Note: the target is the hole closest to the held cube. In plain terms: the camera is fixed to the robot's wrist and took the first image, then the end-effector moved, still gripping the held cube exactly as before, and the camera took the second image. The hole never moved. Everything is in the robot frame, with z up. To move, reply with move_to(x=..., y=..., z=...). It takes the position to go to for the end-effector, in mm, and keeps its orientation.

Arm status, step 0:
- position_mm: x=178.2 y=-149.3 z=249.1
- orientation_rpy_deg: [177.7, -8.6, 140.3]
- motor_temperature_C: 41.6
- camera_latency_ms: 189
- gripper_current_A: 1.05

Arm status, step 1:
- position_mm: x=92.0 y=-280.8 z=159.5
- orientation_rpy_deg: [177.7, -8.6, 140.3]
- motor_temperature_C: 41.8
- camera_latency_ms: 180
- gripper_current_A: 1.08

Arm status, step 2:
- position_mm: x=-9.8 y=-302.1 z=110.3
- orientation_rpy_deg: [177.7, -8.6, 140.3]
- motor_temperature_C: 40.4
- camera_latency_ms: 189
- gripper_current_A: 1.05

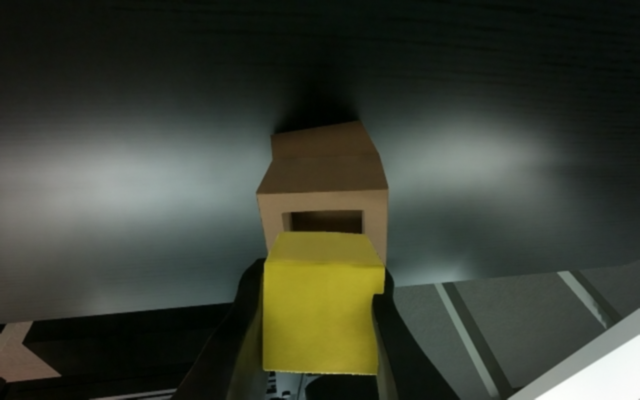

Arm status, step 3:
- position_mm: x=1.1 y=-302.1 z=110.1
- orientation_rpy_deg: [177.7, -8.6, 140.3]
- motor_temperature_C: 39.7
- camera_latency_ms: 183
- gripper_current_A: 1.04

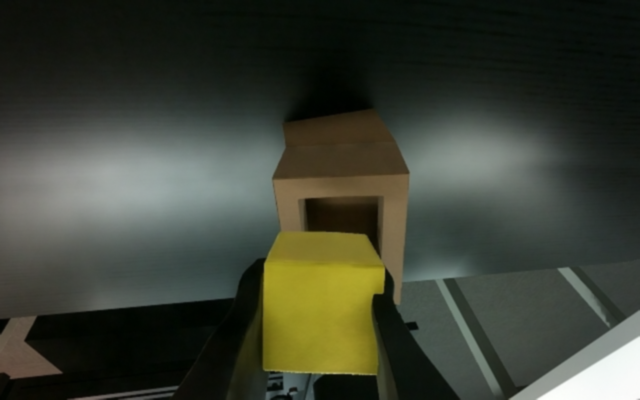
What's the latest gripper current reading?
1.04 A
